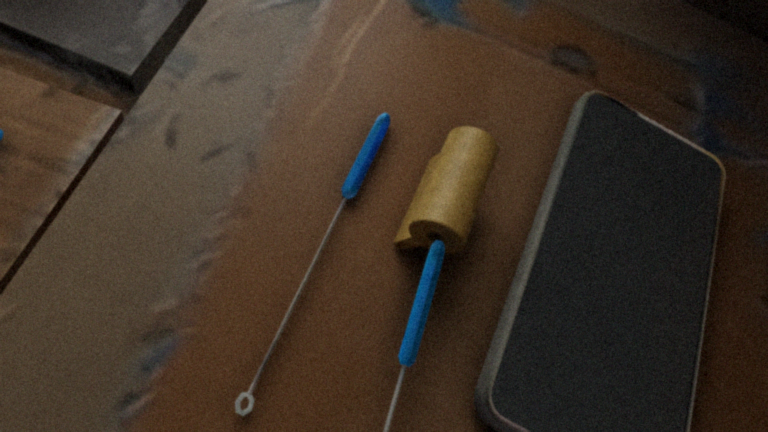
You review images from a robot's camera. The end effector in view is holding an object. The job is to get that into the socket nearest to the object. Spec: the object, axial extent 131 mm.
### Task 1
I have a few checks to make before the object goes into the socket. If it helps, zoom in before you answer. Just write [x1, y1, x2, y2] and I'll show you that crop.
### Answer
[360, 220, 480, 340]
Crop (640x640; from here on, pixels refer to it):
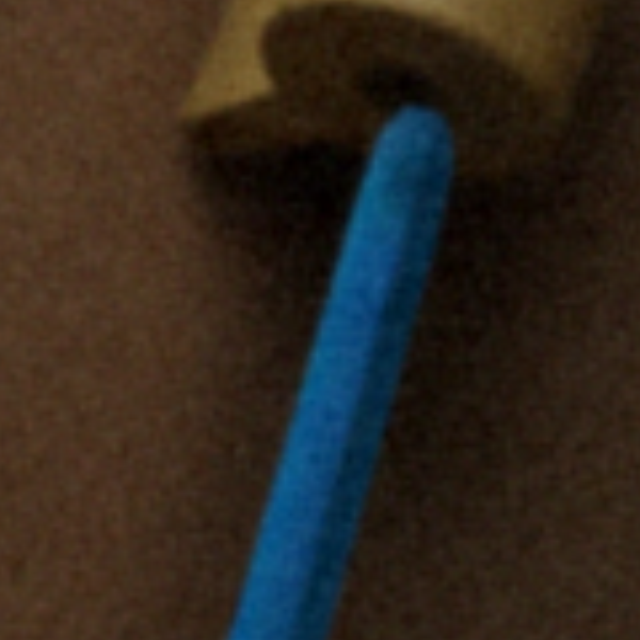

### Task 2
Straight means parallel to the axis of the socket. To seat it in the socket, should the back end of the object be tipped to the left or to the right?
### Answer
left

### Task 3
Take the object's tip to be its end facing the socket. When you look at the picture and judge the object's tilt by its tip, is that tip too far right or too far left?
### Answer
The tip is too far left.

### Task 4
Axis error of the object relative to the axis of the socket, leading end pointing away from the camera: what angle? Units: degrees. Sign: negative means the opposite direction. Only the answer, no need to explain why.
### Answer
-5

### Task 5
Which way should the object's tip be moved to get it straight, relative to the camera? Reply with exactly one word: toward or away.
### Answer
away
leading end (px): [426, 115]
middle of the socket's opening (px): [404, 94]
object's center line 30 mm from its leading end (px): [305, 539]

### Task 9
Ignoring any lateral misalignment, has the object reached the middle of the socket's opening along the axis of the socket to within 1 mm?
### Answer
yes
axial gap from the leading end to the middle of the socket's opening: 0.7 mm
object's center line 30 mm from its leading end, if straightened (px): [269, 513]
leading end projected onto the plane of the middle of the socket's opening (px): [429, 107]
